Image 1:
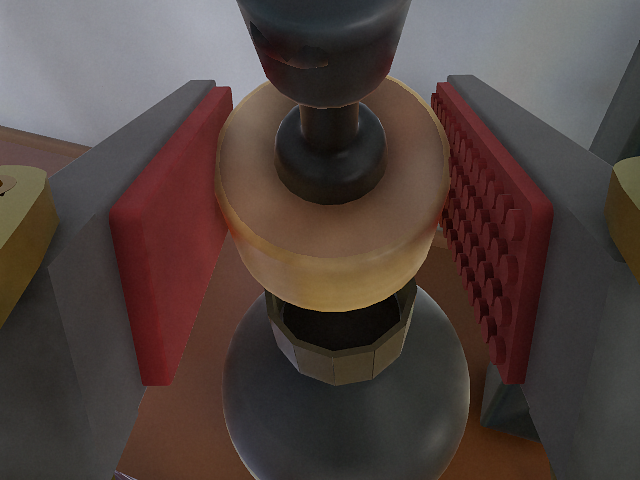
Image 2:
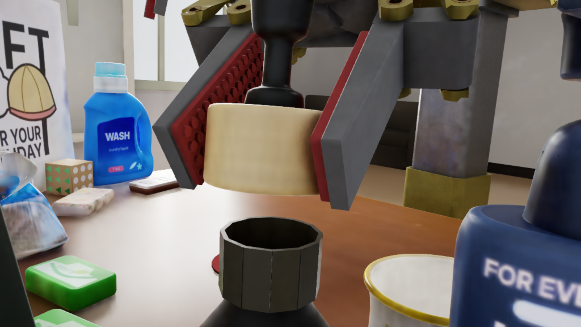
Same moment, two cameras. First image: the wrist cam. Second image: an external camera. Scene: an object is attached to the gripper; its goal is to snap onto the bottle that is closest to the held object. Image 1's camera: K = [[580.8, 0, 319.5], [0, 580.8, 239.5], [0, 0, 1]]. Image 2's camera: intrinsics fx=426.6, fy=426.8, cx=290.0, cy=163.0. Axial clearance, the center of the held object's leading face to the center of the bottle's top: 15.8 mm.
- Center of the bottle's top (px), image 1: (338, 283)
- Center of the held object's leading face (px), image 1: (333, 218)
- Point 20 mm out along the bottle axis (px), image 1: (336, 233)
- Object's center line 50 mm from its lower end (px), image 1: (325, 15)
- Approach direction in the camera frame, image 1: [0.05, 0.51, 0.86]
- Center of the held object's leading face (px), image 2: (268, 185)
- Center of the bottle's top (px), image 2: (272, 231)
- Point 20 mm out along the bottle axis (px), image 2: (275, 168)
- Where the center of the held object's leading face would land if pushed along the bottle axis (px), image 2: (266, 237)
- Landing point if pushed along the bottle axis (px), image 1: (335, 258)

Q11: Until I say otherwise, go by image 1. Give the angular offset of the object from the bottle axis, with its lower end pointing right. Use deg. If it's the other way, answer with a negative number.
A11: -1

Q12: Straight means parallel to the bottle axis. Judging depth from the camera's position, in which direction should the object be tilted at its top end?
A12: Away from the camera's position

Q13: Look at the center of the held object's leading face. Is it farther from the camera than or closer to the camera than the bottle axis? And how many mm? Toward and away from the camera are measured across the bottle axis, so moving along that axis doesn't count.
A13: Farther, 5.9 mm

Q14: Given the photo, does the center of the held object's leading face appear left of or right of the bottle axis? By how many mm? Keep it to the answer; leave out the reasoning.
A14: Left, 0.4 mm

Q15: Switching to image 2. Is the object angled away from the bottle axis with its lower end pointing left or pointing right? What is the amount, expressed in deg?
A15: Left, 2°

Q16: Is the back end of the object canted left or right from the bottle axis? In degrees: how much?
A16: Right, 2°

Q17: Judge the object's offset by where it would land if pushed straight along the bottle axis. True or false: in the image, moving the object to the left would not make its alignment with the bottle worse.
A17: False
